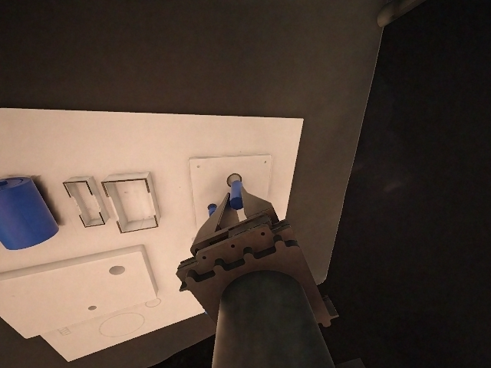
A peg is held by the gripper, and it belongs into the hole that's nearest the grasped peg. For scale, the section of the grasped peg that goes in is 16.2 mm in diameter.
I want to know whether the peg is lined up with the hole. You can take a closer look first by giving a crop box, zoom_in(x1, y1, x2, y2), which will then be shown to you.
zoom_in(170, 140, 270, 240)
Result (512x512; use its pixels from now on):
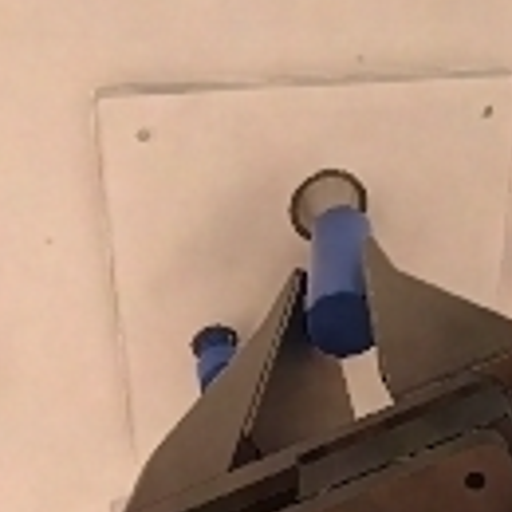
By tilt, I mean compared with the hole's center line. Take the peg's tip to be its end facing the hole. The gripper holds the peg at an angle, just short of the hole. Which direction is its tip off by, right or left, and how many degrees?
Right, 16 degrees
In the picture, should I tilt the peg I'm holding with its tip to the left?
Yes
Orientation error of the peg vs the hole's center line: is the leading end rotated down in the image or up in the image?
Down
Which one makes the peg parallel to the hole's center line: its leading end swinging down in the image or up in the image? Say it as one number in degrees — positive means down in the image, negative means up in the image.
-4
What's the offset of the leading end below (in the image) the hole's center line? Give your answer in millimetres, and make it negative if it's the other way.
5.4
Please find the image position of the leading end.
(342, 233)
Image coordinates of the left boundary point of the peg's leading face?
(311, 235)
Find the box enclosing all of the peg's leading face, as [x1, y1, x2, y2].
[312, 205, 372, 261]
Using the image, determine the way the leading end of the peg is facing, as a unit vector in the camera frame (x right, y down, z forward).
[-0.06, -0.37, 0.93]
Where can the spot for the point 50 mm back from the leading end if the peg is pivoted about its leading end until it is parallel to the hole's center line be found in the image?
(411, 333)
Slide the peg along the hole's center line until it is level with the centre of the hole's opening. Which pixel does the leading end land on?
(336, 224)
